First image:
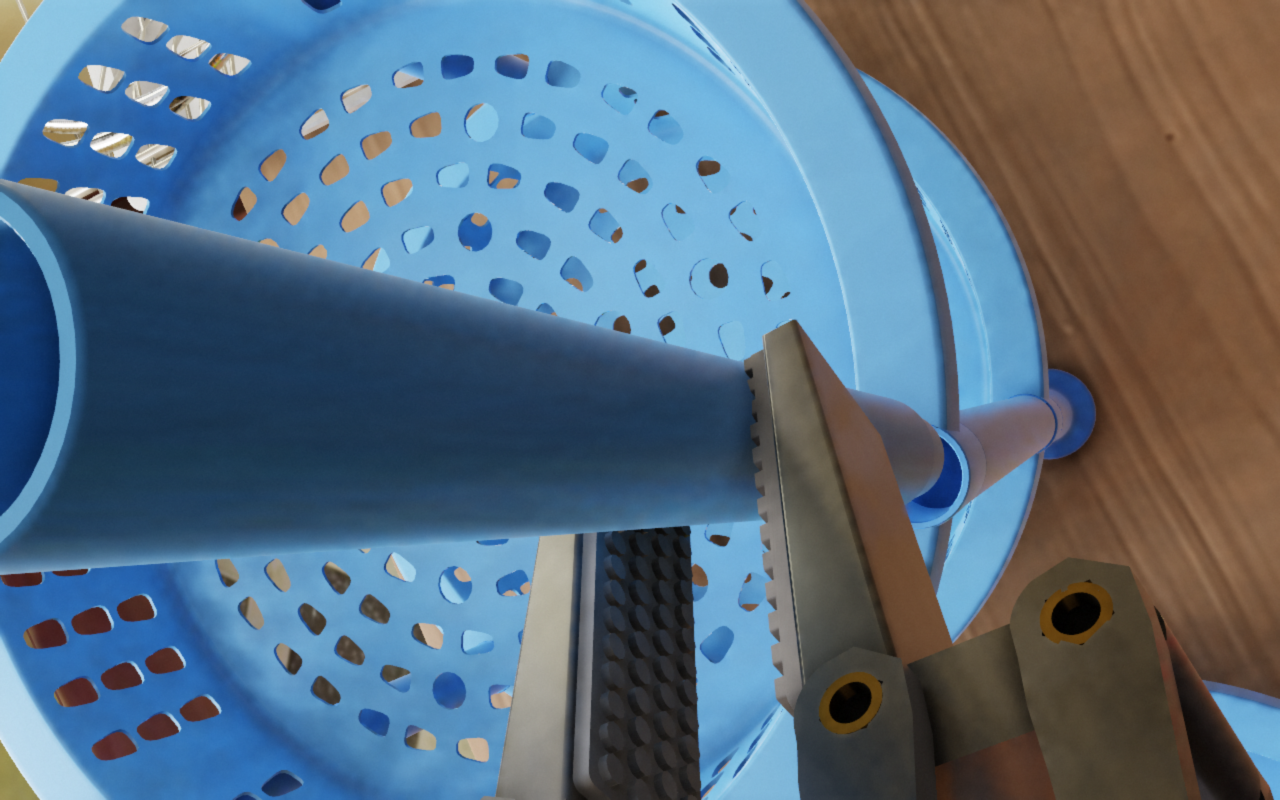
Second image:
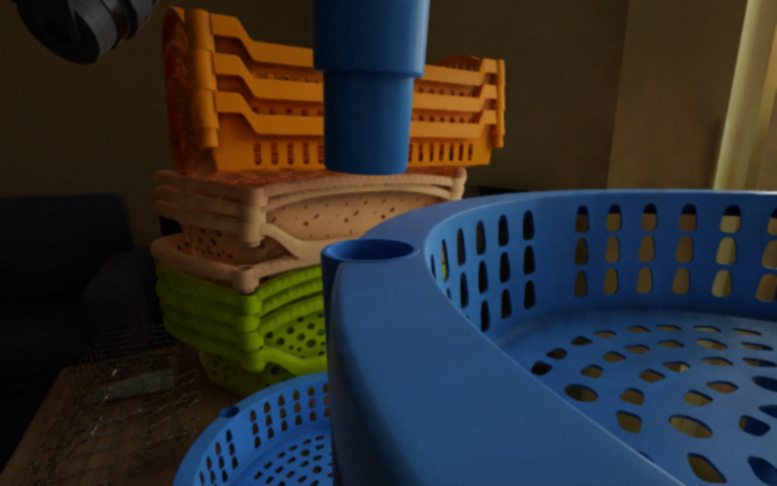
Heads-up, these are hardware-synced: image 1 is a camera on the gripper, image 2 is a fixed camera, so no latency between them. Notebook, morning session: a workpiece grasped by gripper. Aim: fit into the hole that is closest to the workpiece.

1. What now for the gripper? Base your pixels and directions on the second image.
Swing the workpiece's tail end 3° to the left and 5° further from the camera, pivoting on its leading end. Move the workpiece 0.8 mm to the right and 5.2 mm further from the camera. Then push it straight in.
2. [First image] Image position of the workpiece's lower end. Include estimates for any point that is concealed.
(901, 456)
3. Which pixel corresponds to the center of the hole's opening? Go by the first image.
(914, 475)
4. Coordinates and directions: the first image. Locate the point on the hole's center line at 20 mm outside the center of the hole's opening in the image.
(896, 483)
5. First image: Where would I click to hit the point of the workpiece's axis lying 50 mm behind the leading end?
(827, 450)
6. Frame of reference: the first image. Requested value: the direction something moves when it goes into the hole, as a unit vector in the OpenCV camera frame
[0.36, -0.03, 0.93]
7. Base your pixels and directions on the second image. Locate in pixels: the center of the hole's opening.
(370, 248)
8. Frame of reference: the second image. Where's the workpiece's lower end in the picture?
(365, 168)
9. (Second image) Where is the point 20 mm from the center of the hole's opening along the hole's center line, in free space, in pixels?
(369, 160)
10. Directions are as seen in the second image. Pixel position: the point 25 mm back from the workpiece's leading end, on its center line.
(370, 34)
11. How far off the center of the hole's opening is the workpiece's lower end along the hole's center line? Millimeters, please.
18.4 mm
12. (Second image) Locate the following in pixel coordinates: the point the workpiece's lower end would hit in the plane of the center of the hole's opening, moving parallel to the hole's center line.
(367, 254)
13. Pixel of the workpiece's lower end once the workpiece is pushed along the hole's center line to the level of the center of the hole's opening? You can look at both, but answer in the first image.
(917, 450)
